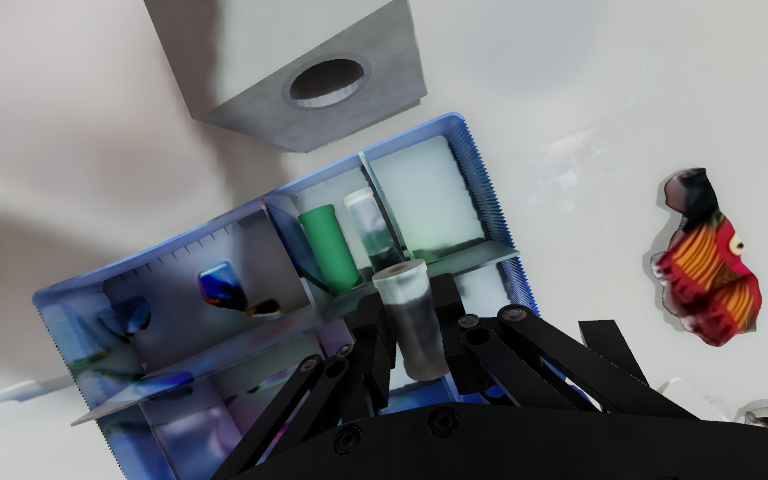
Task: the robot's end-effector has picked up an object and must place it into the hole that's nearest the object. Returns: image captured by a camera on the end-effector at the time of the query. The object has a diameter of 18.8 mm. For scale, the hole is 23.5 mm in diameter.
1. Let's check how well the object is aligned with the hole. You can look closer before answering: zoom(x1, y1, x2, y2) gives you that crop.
zoom(120, 0, 580, 460)
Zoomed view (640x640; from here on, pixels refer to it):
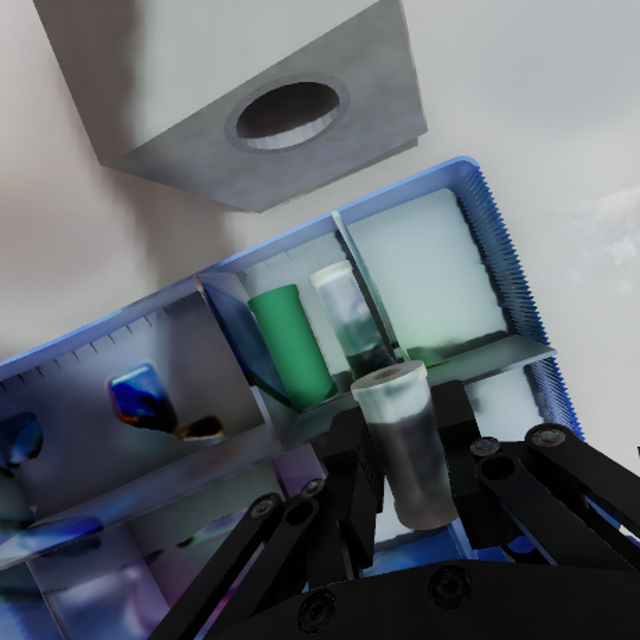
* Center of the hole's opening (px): [289, 119]
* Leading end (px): [386, 373]
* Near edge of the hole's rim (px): [277, 87]
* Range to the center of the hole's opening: 9.6 cm
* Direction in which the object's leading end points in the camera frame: [-0.34, -0.94, -0.07]
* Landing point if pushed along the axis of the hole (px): [296, 130]
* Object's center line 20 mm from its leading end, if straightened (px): [414, 448]
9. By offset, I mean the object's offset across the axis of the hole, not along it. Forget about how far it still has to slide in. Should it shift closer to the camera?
Yes
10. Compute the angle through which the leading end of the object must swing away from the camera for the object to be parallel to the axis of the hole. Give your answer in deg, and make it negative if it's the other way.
0
